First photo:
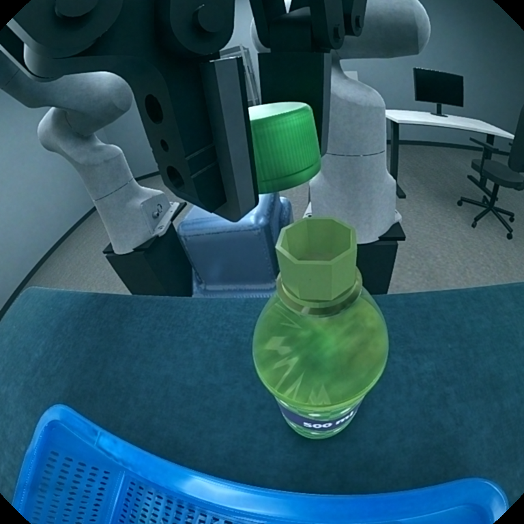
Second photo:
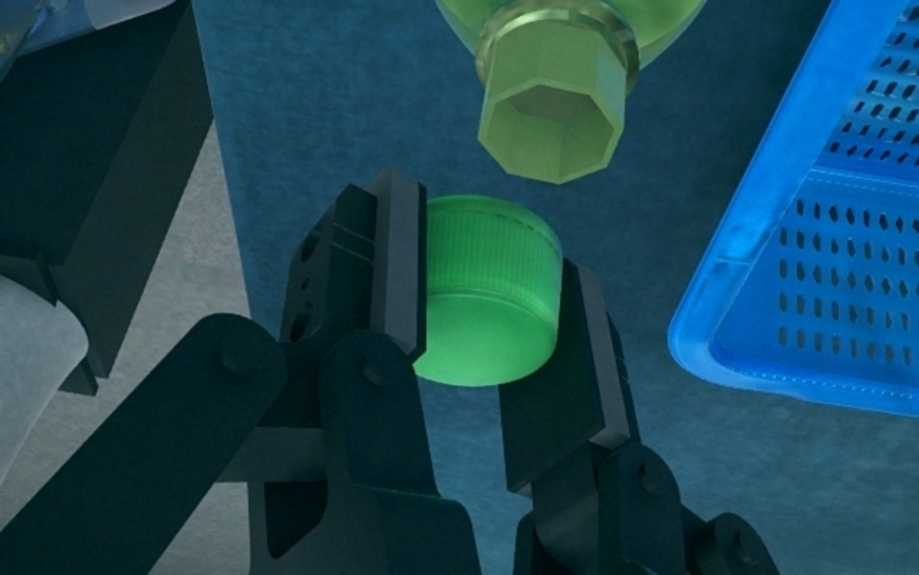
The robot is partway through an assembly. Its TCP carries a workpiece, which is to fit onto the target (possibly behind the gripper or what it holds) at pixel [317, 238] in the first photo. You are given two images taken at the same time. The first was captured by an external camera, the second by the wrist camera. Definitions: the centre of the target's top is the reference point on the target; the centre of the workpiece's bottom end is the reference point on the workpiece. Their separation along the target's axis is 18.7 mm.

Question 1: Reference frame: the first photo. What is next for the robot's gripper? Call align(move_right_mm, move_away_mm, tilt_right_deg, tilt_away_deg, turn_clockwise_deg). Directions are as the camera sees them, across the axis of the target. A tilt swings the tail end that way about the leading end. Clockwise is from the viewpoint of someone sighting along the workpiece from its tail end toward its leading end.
align(11.2, -11.6, 0, 3, 0)

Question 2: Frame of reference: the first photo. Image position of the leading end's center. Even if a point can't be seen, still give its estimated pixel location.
x=269, y=170

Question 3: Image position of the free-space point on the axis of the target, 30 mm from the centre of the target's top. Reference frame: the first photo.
x=307, y=136

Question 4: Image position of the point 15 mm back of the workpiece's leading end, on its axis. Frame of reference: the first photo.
x=259, y=122

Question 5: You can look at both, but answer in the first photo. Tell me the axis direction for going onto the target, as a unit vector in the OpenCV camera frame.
[0.19, 0.75, 0.64]

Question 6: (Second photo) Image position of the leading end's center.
x=472, y=253

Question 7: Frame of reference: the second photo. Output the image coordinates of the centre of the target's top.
x=550, y=133

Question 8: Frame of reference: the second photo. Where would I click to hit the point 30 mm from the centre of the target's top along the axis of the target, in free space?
x=536, y=271

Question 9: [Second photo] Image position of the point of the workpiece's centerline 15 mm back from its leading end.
x=466, y=326

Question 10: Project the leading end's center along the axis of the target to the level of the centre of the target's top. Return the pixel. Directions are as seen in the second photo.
x=484, y=173

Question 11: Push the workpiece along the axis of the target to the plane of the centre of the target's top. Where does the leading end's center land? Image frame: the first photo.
x=279, y=222
